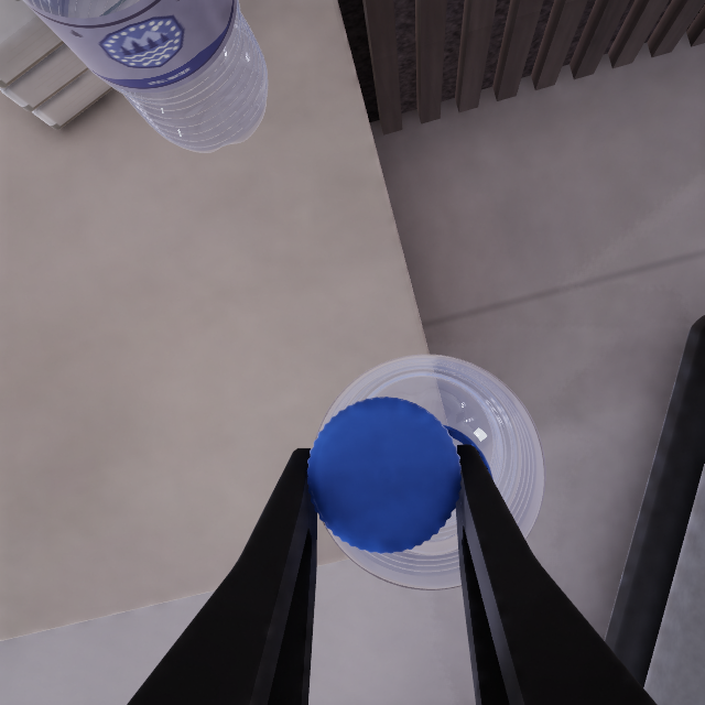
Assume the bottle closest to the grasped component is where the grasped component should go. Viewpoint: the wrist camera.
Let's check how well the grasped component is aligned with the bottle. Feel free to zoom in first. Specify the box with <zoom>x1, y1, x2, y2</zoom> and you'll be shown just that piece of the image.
<zoom>150, 300, 520, 670</zoom>
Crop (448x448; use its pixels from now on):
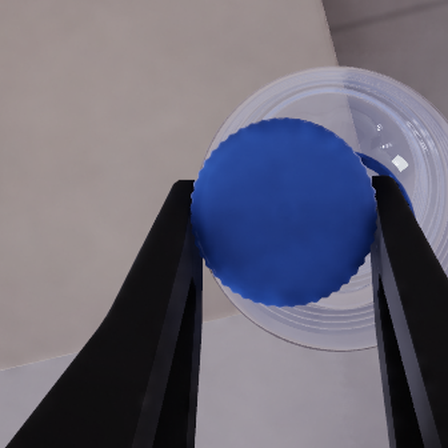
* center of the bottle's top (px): (338, 235)
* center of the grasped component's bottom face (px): (284, 207)
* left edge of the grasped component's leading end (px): (195, 207)
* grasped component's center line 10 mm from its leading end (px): (283, 211)
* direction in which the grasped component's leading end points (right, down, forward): [0.06, 0.12, 0.99]
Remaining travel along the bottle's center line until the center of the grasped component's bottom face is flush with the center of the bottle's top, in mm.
Unclear from nearly end-on: probably 7 to 24 mm. A look from the side would help.
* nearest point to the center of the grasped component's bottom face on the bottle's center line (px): (339, 245)
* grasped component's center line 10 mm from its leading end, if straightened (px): (281, 214)
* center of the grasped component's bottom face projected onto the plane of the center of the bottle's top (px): (287, 201)
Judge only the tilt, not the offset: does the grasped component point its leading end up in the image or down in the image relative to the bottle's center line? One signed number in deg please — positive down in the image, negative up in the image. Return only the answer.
3
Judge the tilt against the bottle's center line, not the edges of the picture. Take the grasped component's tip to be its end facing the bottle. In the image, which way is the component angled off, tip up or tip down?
Tip down
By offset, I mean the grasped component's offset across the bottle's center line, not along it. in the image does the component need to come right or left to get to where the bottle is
right
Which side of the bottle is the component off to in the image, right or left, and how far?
Left, 9.0 mm
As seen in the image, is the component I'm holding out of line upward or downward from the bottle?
upward
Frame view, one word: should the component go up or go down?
down
